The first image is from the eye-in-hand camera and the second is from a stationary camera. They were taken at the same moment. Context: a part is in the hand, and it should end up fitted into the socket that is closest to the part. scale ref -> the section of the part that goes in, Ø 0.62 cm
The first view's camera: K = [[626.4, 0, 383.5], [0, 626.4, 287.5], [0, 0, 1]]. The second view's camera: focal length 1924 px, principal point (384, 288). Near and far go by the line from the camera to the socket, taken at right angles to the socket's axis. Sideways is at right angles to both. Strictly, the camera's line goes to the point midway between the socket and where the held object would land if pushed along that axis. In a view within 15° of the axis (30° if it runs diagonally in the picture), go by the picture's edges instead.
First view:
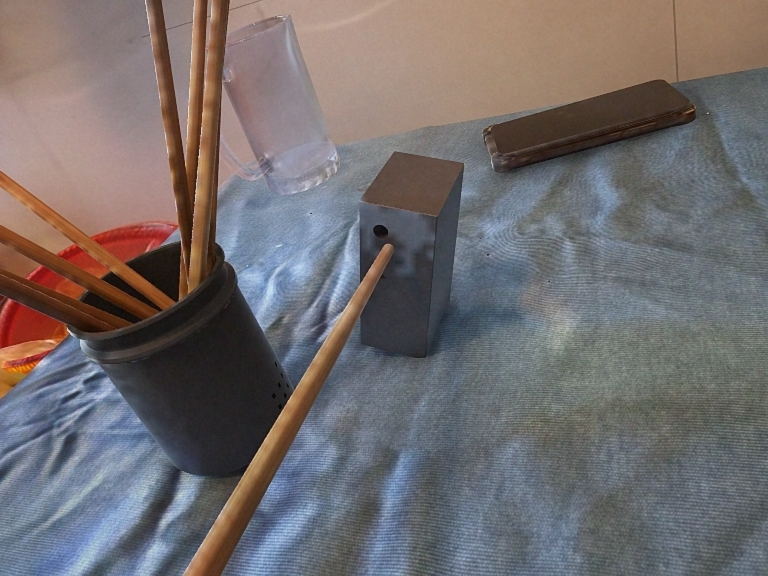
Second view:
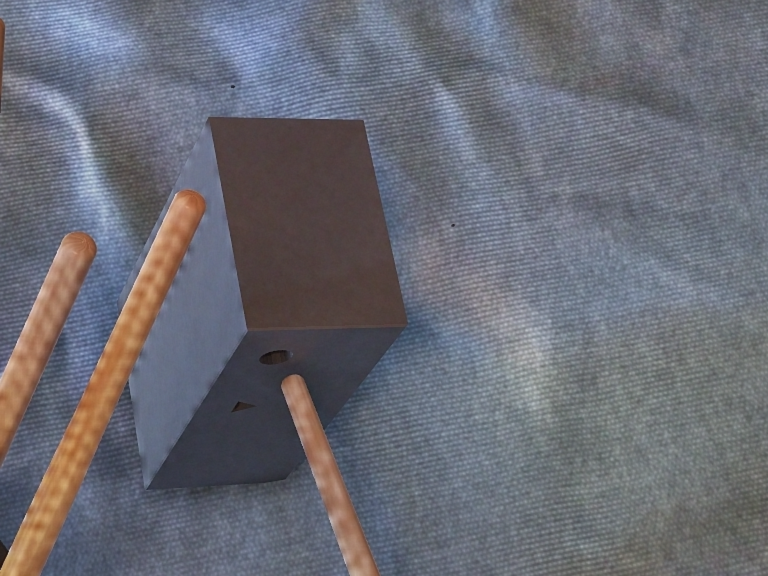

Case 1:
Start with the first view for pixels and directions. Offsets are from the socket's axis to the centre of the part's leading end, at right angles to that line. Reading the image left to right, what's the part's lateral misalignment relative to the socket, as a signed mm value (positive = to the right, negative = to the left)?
+8 mm

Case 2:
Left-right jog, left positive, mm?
8 mm

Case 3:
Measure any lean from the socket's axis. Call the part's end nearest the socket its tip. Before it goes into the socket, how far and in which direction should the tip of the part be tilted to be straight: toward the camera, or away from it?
12.2° toward the camera

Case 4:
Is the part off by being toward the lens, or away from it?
Away from the lens, 4 mm.

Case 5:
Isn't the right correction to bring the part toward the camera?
Yes
